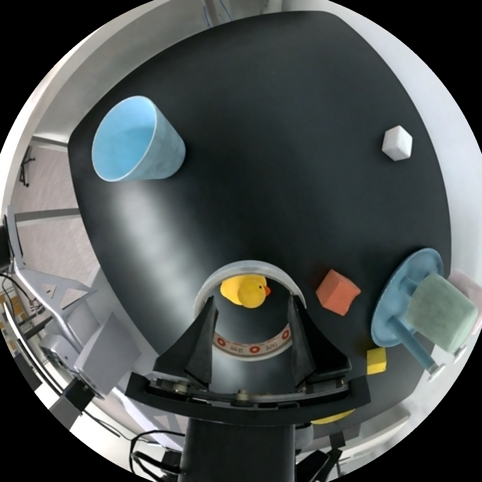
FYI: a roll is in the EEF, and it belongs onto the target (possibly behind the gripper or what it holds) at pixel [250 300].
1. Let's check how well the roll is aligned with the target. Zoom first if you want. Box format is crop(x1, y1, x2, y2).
crop(170, 230, 340, 400)
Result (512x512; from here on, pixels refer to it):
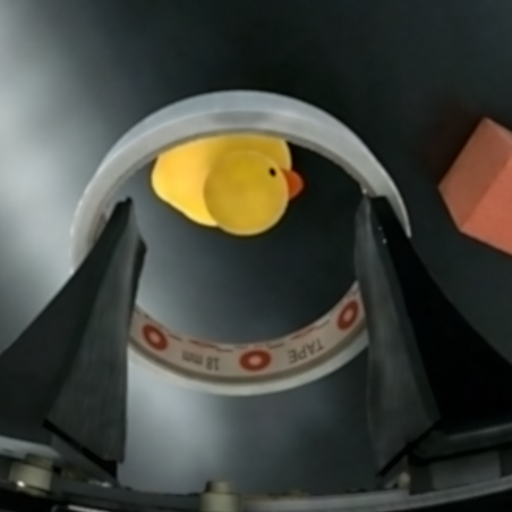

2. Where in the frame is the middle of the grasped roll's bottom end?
(239, 242)

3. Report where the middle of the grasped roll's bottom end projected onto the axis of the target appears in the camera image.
(239, 244)

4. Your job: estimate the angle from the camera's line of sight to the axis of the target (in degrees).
31

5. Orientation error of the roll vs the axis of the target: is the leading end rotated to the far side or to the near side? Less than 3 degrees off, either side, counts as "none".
Far side

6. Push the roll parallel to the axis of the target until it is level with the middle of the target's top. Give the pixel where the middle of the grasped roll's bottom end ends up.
(242, 211)

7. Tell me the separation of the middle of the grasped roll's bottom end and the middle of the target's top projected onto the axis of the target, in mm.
17.5

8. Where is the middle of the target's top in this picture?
(242, 213)

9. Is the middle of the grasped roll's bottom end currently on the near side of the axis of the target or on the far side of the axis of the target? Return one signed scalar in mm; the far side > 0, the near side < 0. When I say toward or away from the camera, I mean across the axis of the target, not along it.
-0.6

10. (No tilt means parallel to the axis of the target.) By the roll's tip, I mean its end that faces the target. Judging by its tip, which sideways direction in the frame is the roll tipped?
Left

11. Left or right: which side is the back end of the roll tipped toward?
Right
